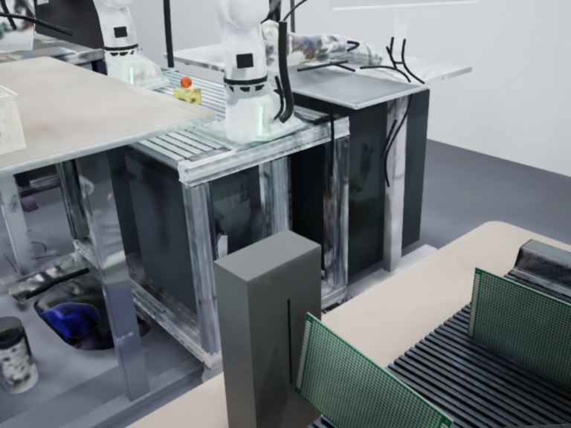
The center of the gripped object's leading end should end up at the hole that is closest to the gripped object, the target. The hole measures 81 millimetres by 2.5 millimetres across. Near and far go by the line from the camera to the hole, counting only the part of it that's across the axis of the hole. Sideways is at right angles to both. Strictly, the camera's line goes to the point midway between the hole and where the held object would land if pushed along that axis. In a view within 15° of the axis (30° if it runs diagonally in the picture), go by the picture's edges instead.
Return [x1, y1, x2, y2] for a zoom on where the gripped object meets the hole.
[240, 198, 470, 428]
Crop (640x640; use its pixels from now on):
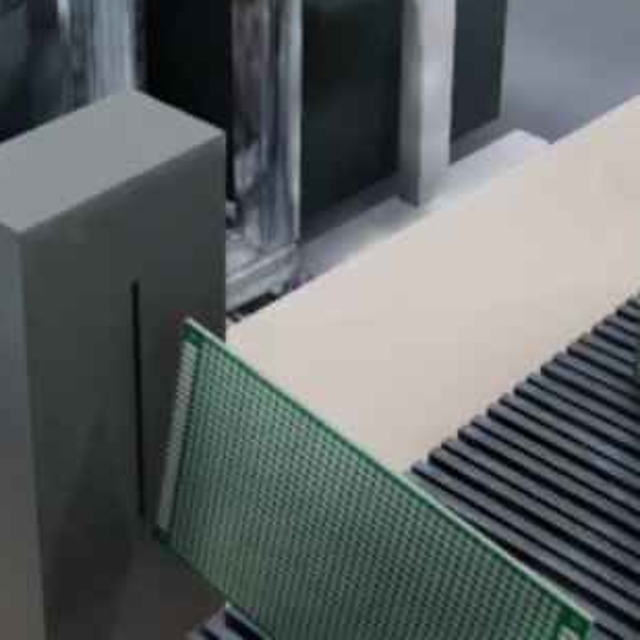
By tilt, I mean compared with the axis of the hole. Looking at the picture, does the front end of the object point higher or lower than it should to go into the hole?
higher
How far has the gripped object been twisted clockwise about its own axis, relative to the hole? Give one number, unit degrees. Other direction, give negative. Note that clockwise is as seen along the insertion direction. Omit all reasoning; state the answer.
1
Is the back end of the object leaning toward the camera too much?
No
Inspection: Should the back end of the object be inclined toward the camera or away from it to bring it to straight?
The back end should be inclined 8° toward the camera.
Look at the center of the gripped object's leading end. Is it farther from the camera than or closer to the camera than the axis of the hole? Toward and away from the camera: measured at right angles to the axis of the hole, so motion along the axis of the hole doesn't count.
farther
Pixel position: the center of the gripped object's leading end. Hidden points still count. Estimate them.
(169, 431)
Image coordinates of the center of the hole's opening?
(138, 407)
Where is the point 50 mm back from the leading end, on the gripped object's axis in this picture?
(311, 546)
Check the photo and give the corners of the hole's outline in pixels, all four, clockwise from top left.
(131, 284), (138, 280), (145, 520), (138, 525)
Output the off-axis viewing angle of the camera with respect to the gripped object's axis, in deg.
64°
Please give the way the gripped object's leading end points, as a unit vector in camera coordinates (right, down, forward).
[-0.69, -0.44, 0.57]
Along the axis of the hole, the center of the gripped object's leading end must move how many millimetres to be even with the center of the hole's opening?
11.4 mm
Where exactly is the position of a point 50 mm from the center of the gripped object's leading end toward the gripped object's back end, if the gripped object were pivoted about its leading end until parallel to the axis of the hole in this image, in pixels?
(310, 524)
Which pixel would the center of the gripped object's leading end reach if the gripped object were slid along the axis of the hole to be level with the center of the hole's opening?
(139, 412)
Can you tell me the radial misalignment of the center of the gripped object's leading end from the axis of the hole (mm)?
1.9 mm
